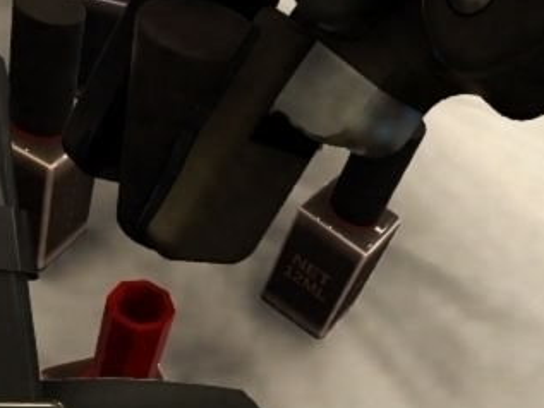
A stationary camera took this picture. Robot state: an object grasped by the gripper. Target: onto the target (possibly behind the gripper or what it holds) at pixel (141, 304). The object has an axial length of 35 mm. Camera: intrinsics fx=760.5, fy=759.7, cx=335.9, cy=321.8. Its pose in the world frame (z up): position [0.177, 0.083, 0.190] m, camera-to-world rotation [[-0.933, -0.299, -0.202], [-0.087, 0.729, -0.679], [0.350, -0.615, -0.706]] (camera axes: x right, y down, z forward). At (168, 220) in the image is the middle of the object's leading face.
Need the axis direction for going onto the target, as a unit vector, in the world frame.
[0.00, 0.00, -1.00]
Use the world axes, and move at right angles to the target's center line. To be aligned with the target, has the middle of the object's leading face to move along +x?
yes
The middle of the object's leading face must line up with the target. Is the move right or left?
left
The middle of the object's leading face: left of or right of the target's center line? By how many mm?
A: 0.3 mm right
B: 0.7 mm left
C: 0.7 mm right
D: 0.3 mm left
C
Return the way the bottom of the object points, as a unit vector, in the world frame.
[-0.08, 0.04, -1.00]
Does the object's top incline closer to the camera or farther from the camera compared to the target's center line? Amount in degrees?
farther, 3°
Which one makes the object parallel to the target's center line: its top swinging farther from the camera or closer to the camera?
closer
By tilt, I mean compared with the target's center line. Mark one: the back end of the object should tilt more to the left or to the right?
right
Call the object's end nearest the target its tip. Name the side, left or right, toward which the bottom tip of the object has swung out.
right
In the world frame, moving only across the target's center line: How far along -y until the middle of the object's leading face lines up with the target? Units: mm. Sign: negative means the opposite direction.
0.2
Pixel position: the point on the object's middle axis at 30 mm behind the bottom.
(195, 57)
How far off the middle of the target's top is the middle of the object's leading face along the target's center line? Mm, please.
22.7 mm
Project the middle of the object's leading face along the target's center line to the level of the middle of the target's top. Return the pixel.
(144, 306)
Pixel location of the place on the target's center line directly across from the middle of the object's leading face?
(164, 218)
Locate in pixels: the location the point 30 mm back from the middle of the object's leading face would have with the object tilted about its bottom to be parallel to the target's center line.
(210, 67)
